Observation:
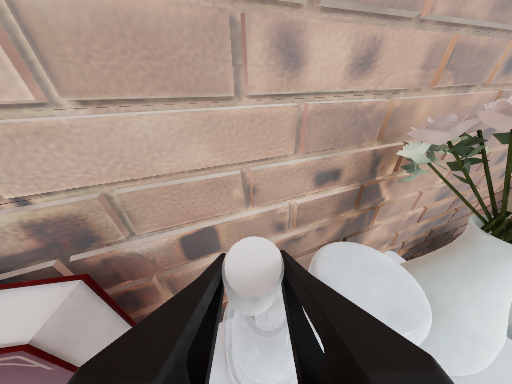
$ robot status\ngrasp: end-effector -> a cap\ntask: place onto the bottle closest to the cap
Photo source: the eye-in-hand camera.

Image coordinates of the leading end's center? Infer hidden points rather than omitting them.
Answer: (252,281)
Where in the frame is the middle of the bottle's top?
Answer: (267,286)
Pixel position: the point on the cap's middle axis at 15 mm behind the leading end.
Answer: (252,273)
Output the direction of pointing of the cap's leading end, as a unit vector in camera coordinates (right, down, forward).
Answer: [-0.03, 0.74, 0.67]
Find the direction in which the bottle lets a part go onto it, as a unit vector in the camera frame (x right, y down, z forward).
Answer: [0.04, 0.86, 0.51]
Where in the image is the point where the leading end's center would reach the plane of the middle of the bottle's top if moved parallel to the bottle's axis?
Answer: (252,286)
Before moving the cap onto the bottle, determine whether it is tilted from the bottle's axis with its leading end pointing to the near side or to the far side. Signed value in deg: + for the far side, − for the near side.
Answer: 11
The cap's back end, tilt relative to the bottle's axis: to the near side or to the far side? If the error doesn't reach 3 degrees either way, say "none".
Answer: near side
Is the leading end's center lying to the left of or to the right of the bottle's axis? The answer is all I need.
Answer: left
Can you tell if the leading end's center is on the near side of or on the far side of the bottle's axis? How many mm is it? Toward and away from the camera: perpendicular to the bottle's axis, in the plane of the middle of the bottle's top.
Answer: far side, 0.3 mm
